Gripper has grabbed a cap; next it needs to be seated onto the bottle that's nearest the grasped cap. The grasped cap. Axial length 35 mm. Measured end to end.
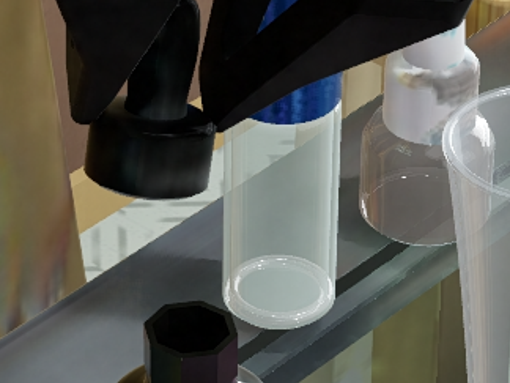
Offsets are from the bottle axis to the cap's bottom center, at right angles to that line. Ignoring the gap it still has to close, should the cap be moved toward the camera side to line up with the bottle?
Yes
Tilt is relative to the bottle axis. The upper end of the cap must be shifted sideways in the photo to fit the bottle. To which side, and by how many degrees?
Left, 7.6°
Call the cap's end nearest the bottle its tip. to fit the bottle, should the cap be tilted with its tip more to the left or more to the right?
right
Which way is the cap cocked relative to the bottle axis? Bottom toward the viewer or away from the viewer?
Toward
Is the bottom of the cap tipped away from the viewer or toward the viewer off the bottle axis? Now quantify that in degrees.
Toward, 16.0°
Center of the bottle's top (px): [190, 329]
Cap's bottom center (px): [145, 181]
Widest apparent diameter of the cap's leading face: 126 px
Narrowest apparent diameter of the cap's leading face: 42 px
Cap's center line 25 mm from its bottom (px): [164, 44]
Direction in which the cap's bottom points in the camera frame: [-0.13, 0.94, 0.32]
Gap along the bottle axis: 31 mm
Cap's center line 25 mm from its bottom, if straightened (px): [144, 61]
